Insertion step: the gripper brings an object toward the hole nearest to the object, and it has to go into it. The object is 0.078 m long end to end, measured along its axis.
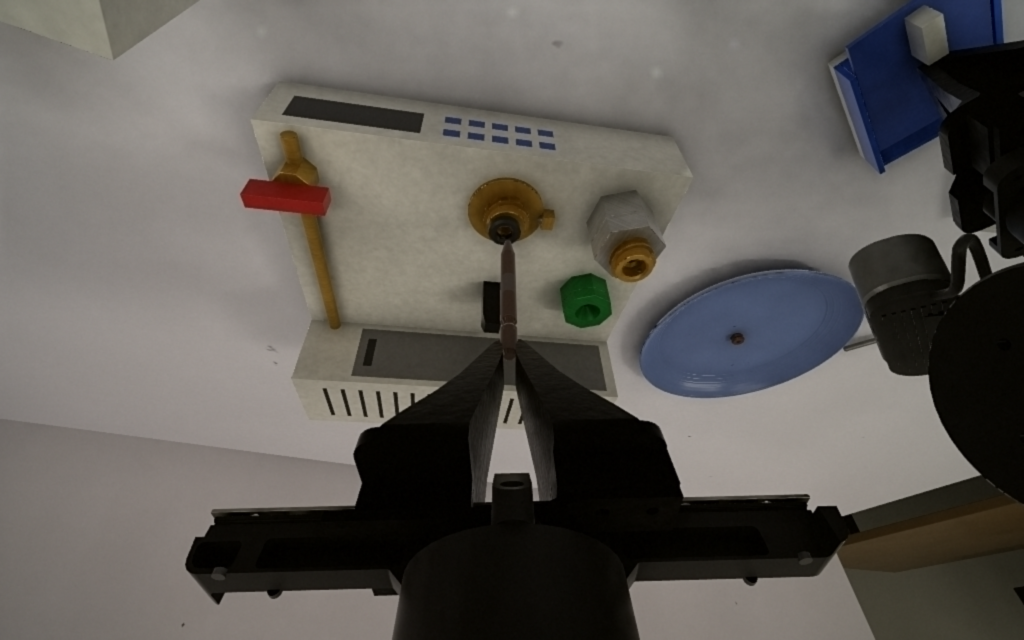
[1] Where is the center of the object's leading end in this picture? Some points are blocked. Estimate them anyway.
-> (507, 242)
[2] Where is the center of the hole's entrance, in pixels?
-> (504, 234)
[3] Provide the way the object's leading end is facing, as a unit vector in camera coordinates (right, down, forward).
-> [-0.01, -0.75, 0.66]
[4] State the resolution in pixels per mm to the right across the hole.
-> 1.8
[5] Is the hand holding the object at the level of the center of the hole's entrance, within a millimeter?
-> No
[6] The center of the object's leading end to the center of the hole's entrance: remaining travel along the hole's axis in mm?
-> 6 mm
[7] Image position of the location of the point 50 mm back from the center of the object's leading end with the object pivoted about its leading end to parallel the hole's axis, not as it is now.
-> (509, 312)
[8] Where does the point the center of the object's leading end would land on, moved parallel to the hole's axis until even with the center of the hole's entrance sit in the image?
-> (507, 234)
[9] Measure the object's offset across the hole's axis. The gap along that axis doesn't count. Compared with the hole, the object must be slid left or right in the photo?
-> Left
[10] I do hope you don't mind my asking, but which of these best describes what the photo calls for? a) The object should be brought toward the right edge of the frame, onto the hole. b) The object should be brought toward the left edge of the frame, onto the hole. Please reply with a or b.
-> b
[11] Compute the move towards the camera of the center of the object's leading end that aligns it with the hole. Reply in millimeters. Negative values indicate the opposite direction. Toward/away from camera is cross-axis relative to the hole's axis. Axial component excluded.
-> 0
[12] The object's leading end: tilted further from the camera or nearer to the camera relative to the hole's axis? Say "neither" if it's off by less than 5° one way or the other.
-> neither
